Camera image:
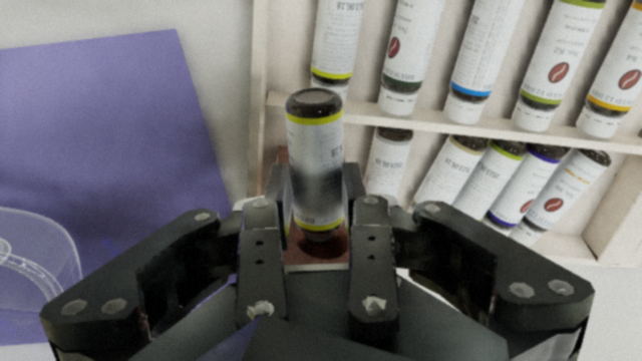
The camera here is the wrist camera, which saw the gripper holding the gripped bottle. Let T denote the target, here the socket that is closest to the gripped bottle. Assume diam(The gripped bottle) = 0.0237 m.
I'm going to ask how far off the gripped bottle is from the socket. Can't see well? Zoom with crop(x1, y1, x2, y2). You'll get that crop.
crop(190, 91, 460, 361)
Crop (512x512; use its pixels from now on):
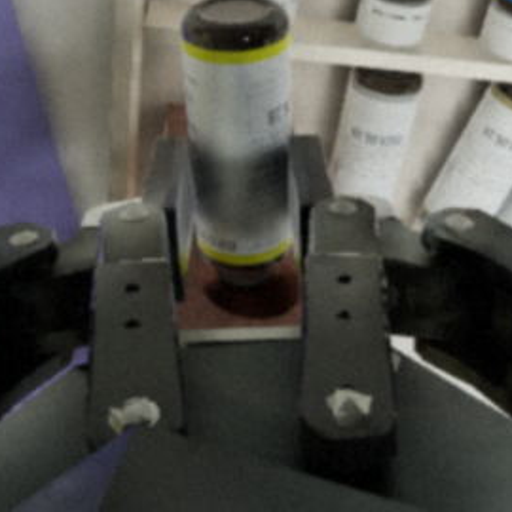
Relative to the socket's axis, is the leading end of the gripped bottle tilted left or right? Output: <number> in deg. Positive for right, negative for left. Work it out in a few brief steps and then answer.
Leading end at (245, 265)
50 mm back along its center line: (238, 89)
If it were straight, that would be at (276, 93)
The difference has a component of 38.9 px left
At about 4.47 px/mm, that's 38.9 / 4.47 = 8.7 mm
Its tail end leans asin(8.7 / 50) = 10° that way, so its leading end points right
Final answer: 10
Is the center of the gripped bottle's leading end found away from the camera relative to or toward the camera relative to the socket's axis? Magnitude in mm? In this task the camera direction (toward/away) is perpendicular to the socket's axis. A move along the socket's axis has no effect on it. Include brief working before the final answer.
Leading end at (245, 265), socket at (251, 283)
Gap along the axis ≈ 6.0 mm
Pushed straight in, it lands at (242, 282)
Its miss has a component of 1.3 px toward the camera
Scale that way ≈ 2.55 px/mm
Offset = 1.3 / 2.55 = 0.5 mm
Final answer: toward, 0.5 mm
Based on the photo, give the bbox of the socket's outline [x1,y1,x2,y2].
[200, 250, 301, 319]
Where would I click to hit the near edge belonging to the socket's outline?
(245, 318)
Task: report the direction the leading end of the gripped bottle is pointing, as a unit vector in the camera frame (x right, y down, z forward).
[0.03, 0.85, 0.53]
